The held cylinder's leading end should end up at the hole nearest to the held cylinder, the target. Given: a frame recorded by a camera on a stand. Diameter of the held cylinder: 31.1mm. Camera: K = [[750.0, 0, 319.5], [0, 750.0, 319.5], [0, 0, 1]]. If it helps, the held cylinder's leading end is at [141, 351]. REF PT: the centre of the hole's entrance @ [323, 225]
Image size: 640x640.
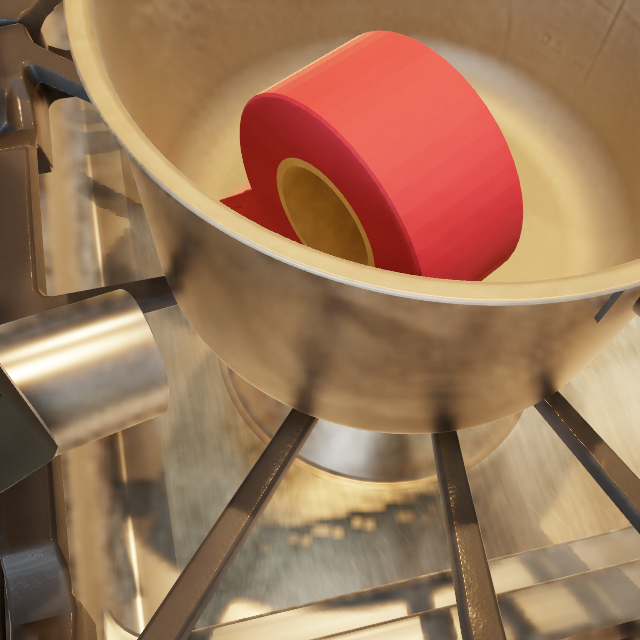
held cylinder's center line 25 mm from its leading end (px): [34, 388]
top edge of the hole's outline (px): [286, 169]
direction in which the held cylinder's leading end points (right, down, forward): [0.83, -0.31, 0.46]
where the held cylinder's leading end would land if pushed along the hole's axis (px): [324, 227]

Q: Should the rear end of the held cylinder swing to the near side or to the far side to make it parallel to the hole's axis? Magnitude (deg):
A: far side, 8°

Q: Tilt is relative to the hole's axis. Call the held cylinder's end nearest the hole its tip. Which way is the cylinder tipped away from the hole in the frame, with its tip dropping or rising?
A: dropping

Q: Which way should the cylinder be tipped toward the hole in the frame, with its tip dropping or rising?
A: rising
